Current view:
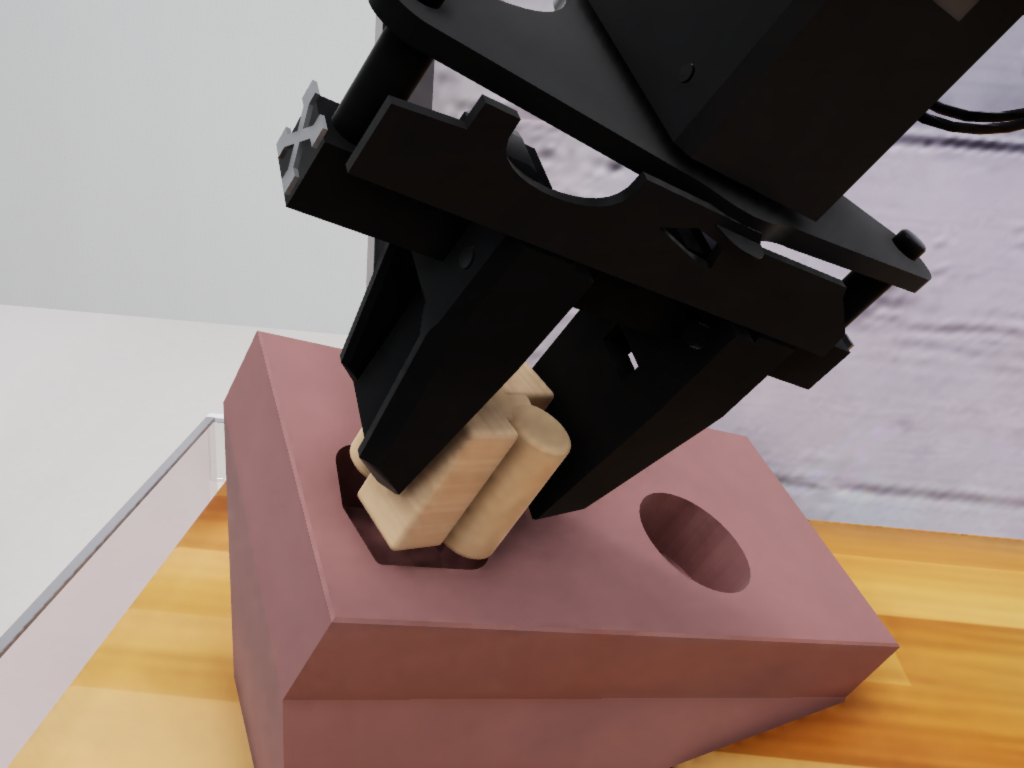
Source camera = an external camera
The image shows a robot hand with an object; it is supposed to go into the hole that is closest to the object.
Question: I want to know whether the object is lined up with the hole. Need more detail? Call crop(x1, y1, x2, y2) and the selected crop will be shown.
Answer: crop(330, 390, 600, 660)
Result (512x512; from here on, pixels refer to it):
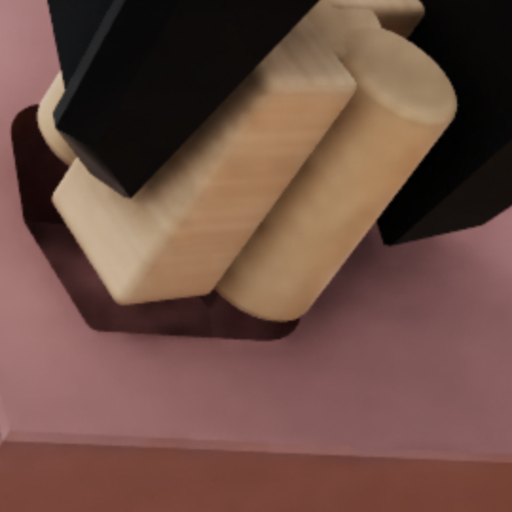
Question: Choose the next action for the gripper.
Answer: Tilt the object's back end 2° towards the camera, pivoting on its leading end. Move the object 1 mm left. Then guide it straight in.
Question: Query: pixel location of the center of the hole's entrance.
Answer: (162, 220)
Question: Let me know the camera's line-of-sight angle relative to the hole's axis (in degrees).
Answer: 53
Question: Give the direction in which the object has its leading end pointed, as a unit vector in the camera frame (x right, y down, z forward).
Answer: [-0.52, 0.74, 0.43]
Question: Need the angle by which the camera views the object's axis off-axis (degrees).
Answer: 56
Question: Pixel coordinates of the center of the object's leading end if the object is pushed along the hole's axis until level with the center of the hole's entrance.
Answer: (168, 224)
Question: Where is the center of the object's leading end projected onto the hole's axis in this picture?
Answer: (171, 207)
